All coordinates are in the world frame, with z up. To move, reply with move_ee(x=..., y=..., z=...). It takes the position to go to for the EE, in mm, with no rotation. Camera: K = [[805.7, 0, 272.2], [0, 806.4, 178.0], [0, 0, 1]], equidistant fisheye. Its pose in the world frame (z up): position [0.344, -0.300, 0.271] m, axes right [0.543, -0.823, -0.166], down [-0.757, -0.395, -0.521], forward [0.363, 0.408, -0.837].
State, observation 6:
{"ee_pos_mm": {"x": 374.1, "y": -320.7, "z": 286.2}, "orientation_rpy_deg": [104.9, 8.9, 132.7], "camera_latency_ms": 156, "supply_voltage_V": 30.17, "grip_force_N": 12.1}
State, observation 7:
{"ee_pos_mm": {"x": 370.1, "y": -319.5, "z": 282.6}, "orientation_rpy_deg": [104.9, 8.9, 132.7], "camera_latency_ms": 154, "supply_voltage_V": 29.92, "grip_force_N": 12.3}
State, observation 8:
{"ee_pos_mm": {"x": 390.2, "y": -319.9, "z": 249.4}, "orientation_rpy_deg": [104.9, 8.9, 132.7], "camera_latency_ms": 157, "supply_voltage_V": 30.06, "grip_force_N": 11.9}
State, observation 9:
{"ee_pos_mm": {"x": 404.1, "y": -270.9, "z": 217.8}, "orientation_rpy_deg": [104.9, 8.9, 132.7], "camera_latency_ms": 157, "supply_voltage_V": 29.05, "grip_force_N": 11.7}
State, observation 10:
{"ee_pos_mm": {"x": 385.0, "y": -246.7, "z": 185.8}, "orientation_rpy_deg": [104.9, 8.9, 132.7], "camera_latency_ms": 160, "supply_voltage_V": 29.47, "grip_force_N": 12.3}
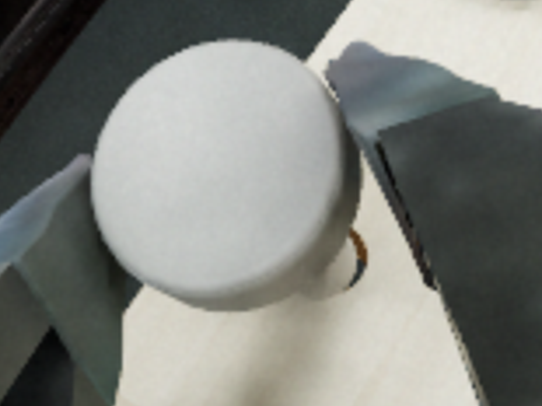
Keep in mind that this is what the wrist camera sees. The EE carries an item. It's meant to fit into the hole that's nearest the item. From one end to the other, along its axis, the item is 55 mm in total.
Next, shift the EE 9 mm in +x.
move_ee(x=394.0, y=-246.7, z=185.8)
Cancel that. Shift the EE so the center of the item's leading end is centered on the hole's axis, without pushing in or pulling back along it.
move_ee(x=390.3, y=-243.9, z=185.8)
